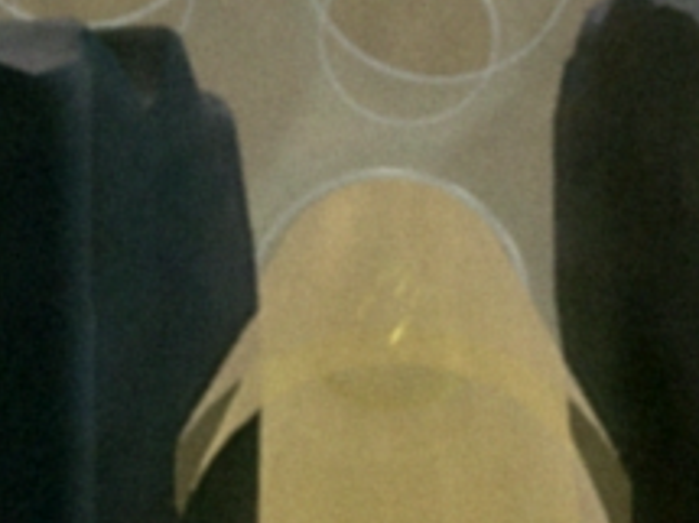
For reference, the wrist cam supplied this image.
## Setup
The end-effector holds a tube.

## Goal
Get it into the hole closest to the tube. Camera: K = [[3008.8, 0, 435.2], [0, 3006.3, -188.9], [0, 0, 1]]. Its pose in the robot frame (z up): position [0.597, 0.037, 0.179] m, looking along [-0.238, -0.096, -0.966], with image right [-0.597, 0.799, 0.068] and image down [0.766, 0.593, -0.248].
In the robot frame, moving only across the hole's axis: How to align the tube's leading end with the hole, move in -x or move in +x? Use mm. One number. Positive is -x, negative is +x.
-0.5
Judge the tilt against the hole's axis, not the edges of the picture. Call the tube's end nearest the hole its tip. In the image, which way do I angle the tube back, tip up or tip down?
Tip down
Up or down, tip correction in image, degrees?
Down 10°
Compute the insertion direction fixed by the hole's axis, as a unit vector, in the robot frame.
[0.00, 0.00, -1.00]
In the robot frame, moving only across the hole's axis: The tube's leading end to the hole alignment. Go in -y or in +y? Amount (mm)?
+y, 0.5 mm
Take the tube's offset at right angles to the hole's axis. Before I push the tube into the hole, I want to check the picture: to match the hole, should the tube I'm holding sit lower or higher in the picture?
lower
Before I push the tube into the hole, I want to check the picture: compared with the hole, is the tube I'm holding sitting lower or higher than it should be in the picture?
higher
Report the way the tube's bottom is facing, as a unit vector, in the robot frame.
[-0.18, -0.07, -0.98]
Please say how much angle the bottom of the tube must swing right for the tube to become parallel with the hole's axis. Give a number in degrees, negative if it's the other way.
-3
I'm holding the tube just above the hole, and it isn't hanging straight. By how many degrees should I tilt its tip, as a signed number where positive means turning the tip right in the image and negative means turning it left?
-3°
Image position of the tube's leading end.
[390, 292]
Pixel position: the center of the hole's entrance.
[388, 312]
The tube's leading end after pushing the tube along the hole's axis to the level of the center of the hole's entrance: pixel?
[387, 297]
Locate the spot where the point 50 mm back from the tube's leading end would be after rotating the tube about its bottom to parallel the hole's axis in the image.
[473, 145]
